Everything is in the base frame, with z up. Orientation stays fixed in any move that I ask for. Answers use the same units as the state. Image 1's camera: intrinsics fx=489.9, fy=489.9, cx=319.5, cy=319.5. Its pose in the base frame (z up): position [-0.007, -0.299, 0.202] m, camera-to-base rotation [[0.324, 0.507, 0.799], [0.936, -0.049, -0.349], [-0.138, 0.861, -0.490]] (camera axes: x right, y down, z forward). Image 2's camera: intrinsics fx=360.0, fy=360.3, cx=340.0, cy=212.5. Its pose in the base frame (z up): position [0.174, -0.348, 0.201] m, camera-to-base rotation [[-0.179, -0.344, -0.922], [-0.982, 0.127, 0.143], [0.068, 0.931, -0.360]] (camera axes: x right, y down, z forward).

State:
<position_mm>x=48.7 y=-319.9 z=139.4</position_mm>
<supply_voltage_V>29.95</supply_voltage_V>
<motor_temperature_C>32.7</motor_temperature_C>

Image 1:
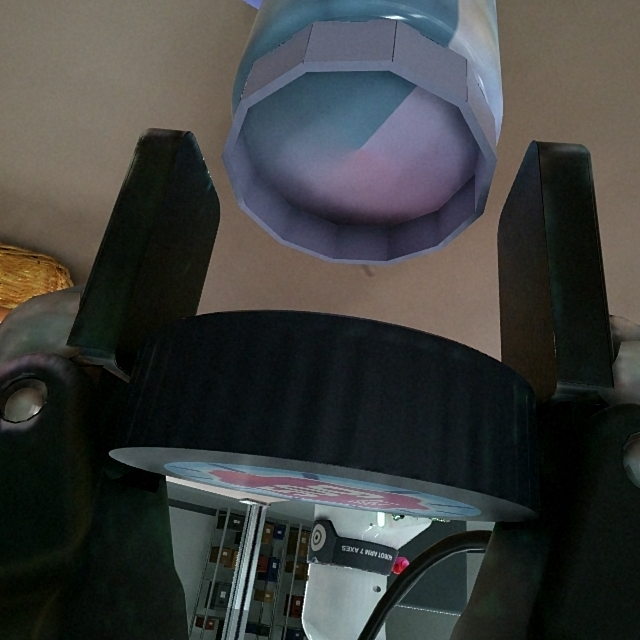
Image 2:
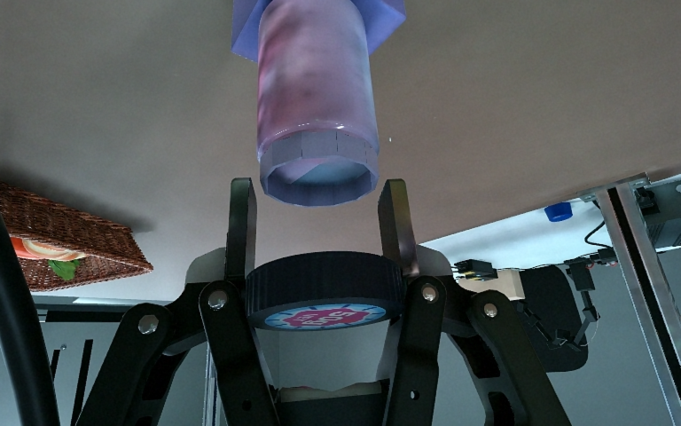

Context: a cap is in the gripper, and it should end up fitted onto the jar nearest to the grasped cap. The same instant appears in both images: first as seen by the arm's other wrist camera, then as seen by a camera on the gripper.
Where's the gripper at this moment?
x=48.7 y=-319.9 z=139.4
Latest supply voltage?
29.95 V
